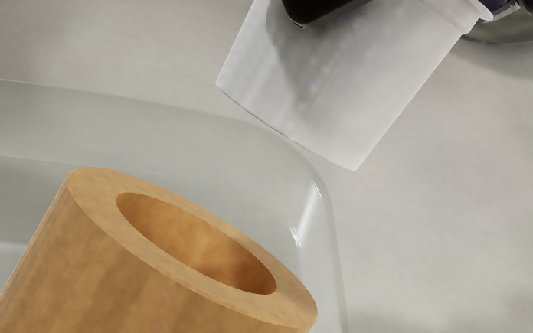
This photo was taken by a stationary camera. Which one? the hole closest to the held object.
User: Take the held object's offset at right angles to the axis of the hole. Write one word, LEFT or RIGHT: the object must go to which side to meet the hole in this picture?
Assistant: LEFT
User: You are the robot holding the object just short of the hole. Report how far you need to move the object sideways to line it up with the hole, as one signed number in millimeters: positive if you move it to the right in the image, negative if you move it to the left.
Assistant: -3 mm
